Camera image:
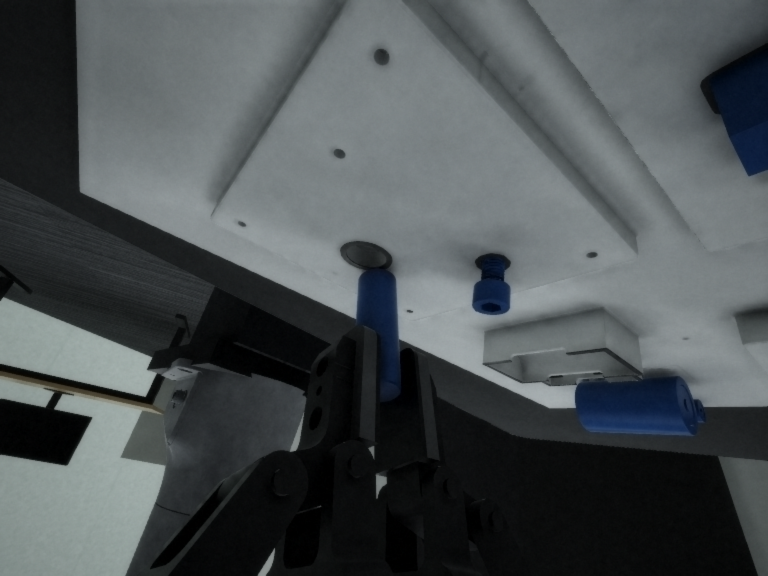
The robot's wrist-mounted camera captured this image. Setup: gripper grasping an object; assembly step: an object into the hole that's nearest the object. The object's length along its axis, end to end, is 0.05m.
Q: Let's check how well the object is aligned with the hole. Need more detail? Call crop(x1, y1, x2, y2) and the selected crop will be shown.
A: crop(330, 220, 460, 350)
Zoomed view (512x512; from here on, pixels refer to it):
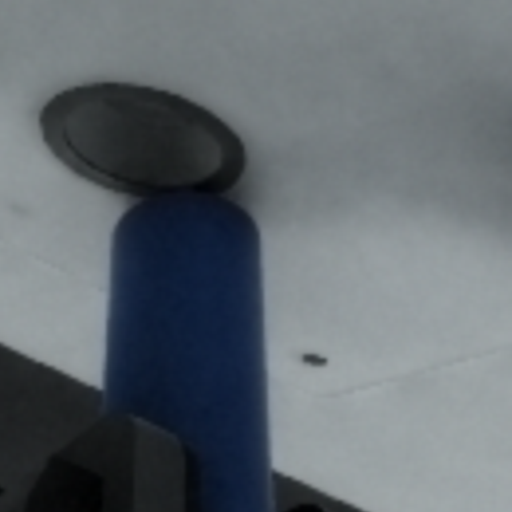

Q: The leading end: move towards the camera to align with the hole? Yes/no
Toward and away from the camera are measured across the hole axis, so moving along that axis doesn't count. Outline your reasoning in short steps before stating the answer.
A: Leading end at (186, 240), hole at (142, 146)
Gap along the axis ≈ 5.2 mm
Pushed straight in, it lands at (195, 199)
Its miss has a component of 39.5 px away from the camera
Scale that way ≈ 4.74 px/mm
Offset = 39.5 / 4.74 = 8.3 mm
=> Yes

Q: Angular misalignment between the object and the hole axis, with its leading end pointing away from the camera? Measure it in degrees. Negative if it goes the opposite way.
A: 17

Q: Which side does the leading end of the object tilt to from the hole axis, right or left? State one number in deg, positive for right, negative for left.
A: -9

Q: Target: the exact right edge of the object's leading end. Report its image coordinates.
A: (259, 249)

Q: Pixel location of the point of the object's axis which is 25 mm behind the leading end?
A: (188, 430)

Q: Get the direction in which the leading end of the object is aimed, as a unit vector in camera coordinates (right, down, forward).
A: [-0.02, -0.73, 0.68]
